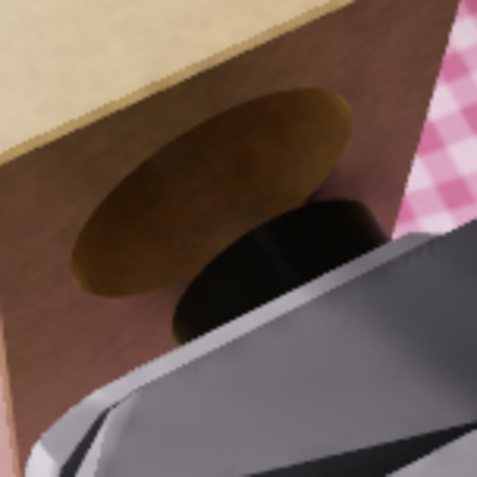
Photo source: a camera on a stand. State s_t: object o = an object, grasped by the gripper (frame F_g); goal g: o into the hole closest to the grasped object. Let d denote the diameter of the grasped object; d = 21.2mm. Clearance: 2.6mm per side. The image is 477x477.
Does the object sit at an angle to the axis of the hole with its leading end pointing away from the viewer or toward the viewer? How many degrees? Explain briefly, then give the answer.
Leading end at (275, 279)
10 mm back along its center line: (334, 367)
If it were straight, that would be at (335, 371)
The difference has a component of 3.2 px toward the viewer
At about 3.38 px/mm, that's 3.2 / 3.38 = 0.9 mm
Its rear end leans asin(0.9 / 10) = 5° that way, so its leading end points away from the viewer
=> away, 5°

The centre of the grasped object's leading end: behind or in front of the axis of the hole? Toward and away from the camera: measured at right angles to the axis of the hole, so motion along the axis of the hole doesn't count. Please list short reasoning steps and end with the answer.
Leading end at (275, 279), hole at (214, 197)
Gap along the axis ≈ 2.0 mm
Pushed straight in, it lands at (263, 261)
Its miss has a component of 81.2 px away from the viewer
Scale that way ≈ 4.39 px/mm
Offset = 81.2 / 4.39 = 18.5 mm
=> behind

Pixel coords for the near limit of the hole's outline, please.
(175, 138)

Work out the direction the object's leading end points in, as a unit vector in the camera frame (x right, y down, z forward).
[-0.44, -0.68, 0.58]

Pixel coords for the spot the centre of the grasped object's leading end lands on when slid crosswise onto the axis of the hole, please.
(226, 216)
